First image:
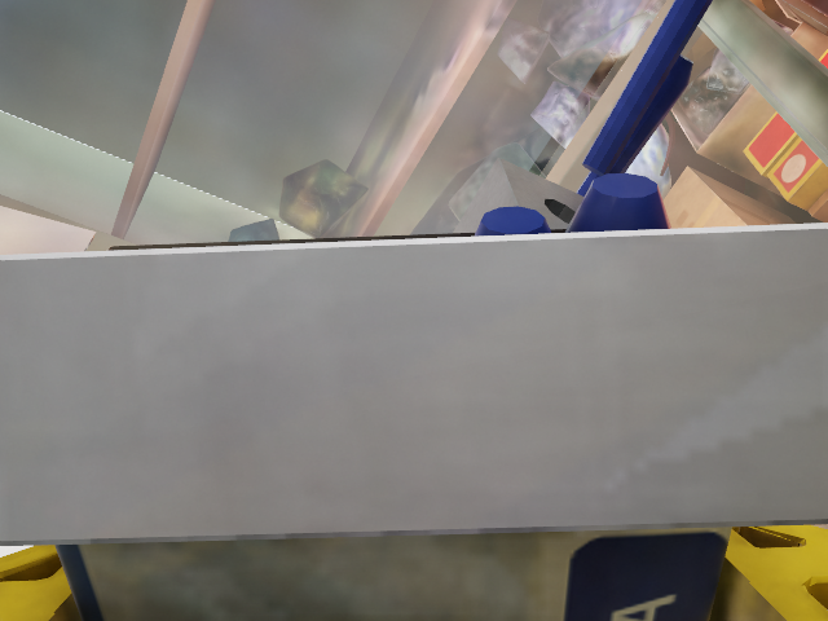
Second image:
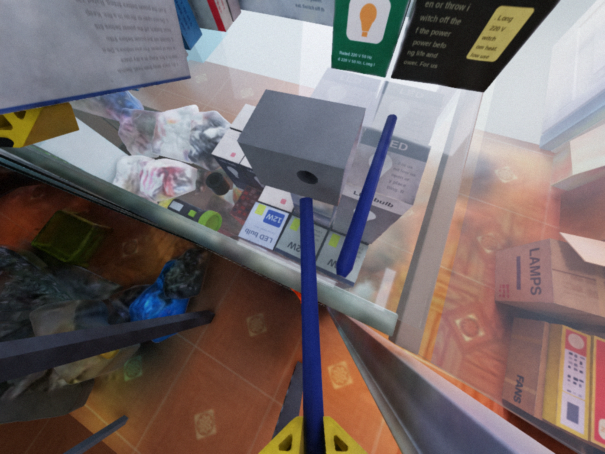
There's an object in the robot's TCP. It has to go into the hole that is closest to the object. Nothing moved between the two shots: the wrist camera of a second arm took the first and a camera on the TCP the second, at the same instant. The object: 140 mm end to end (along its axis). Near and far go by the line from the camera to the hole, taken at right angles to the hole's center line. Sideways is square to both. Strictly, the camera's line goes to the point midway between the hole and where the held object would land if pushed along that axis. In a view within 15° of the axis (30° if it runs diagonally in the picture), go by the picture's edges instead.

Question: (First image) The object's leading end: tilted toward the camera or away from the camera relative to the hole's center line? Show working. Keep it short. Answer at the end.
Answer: If it were straight, the object would be seen about 76° from end-on
It's seen about 98° from end-on
Its tail end leans 98 - 76 = 22° away from the camera, so its leading end points toward the camera
Answer: Toward

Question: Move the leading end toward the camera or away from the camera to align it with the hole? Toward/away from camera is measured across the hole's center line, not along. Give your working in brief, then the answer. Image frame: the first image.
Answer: The first image: leading end at (593, 170), hole at (565, 213)
The second image: leading end at (306, 199), hole at (307, 177)
Let g be the gap along the axis, d the offset away from the first image's camera, and s the offset to the right in the first image
s ≈ 0.1 mm
In the first image it looks 14.1 mm out along the axis: 0.96 g + 0.3 d = 14.1
In the second image it looks 4.4 mm across the axis (right is positive): 0.98 d - 0.19 s = 4.4
Solving: g = 13.3 mm, d = 4.5 mm
Answer: Toward

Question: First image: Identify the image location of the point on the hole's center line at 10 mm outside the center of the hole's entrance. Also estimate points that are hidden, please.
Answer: (584, 183)

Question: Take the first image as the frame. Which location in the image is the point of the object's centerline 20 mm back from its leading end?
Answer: (631, 106)

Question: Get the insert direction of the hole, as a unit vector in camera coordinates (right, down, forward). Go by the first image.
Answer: [-0.45, 0.75, 0.48]

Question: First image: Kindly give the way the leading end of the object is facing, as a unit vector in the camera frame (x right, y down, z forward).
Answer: [-0.49, 0.86, 0.11]

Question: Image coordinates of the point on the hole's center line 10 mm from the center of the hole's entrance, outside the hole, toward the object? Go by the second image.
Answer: (301, 191)

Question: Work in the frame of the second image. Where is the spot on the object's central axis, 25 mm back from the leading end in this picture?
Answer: (307, 240)

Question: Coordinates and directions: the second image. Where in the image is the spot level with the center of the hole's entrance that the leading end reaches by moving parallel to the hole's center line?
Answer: (313, 181)

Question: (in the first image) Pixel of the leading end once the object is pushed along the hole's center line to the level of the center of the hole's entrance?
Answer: (567, 209)
